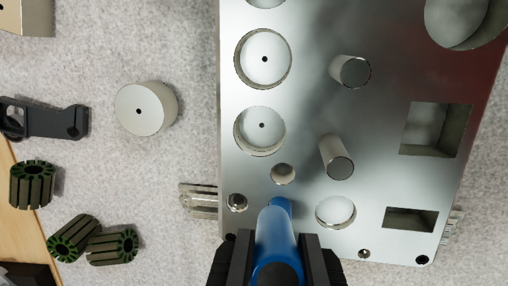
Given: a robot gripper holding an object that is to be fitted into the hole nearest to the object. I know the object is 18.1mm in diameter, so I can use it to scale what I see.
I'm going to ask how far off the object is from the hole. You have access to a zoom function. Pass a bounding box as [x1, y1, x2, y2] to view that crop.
[150, 86, 350, 286]
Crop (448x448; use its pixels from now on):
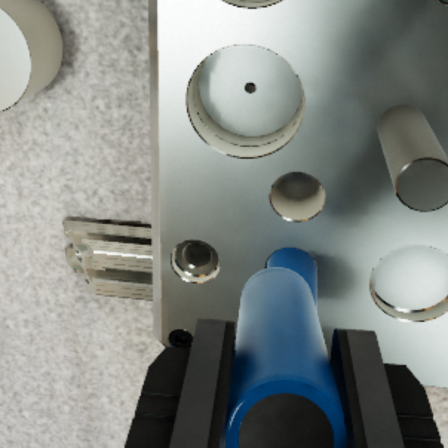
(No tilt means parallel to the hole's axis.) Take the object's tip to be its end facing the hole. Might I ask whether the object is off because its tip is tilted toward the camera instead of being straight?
No
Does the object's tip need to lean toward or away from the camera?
It needs to lean toward the camera.
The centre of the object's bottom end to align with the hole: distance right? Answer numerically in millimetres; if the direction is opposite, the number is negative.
3.3
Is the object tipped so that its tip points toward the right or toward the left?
Its tip points toward the left.
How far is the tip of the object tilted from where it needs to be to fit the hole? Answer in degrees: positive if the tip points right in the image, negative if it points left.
-3.4°
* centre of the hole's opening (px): (297, 197)
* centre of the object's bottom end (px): (276, 301)
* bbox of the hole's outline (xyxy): [270, 172, 324, 220]
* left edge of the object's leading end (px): (241, 298)
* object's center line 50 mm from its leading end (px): (283, 395)
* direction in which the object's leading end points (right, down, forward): [0.05, -0.02, 1.00]
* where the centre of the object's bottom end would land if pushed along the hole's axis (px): (287, 196)
